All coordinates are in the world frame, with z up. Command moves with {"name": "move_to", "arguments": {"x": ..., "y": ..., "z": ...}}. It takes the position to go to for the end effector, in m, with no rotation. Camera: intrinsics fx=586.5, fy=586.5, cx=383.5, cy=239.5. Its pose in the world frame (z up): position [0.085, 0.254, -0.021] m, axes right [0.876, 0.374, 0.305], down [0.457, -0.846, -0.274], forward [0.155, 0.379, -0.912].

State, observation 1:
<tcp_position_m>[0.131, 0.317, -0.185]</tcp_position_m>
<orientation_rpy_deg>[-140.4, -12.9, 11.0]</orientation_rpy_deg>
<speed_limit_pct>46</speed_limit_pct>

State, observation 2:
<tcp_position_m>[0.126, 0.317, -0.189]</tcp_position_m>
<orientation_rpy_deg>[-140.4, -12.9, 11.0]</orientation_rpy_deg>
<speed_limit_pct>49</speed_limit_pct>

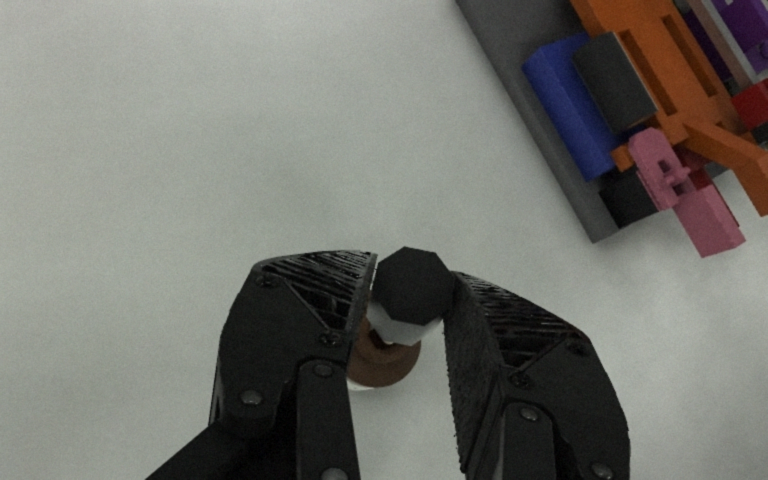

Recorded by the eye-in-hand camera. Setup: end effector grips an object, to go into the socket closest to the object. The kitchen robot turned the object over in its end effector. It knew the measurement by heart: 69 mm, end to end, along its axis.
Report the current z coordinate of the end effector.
-0.189
